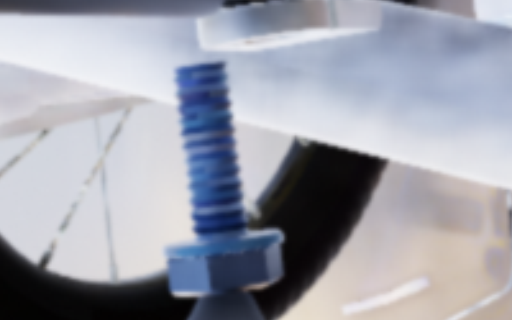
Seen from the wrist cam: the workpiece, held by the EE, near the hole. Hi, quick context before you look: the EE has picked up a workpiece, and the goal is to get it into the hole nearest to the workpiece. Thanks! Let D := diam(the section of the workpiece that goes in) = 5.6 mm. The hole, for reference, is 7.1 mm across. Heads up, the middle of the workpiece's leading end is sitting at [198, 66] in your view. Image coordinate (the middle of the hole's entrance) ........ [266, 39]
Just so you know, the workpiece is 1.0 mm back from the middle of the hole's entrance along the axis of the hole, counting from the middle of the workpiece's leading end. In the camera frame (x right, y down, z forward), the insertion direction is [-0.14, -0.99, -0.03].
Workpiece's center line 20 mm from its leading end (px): [225, 268]
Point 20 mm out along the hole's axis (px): [296, 255]
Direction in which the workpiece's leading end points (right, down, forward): [-0.13, -0.99, -0.04]
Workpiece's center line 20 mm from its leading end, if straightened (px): [227, 267]
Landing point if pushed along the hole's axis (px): [197, 55]
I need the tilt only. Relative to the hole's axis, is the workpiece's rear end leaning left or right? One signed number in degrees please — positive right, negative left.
0
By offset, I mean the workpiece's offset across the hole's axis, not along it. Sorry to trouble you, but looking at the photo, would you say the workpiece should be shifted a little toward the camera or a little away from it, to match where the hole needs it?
toward
